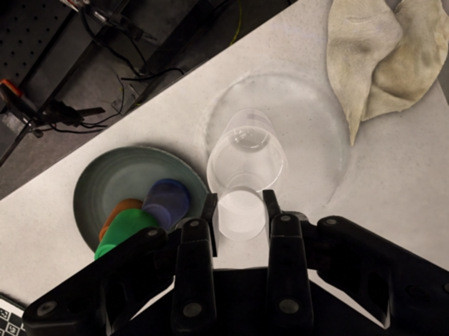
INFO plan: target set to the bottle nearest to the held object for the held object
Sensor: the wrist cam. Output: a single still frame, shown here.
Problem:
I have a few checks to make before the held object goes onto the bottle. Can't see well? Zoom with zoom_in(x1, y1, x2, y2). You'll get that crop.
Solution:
zoom_in(190, 140, 300, 250)
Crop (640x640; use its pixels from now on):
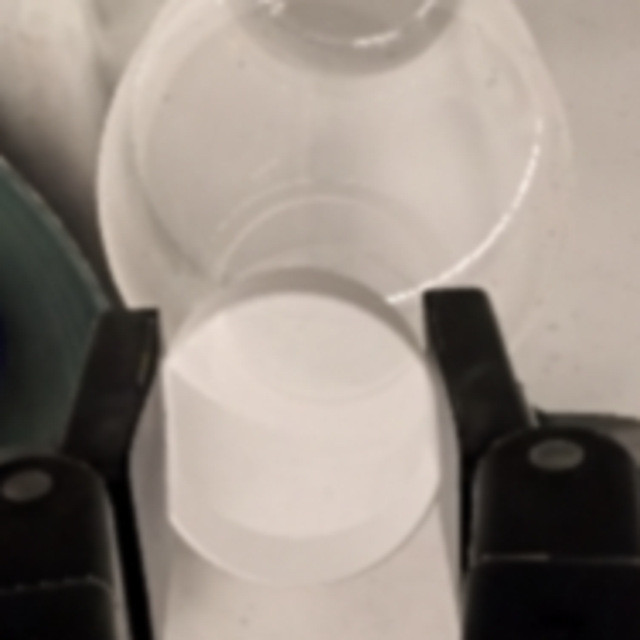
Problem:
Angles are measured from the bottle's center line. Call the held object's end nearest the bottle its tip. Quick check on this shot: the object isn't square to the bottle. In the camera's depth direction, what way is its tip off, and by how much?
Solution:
Away from the camera, 13°
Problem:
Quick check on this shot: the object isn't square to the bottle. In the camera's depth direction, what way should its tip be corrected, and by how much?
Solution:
Toward the camera, 13°
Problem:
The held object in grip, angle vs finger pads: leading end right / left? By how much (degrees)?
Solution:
0°
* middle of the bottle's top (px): [326, 310]
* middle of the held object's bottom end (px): [296, 402]
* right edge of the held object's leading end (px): [434, 414]
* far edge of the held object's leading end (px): [286, 536]
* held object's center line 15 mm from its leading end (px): [295, 435]
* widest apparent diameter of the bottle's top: 269 px
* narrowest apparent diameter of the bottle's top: 248 px
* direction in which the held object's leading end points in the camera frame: [0.06, -0.07, 1.00]
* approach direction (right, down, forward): [0.09, -0.29, 0.95]
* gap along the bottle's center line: 26.9 mm
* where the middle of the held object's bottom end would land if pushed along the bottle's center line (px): [305, 309]
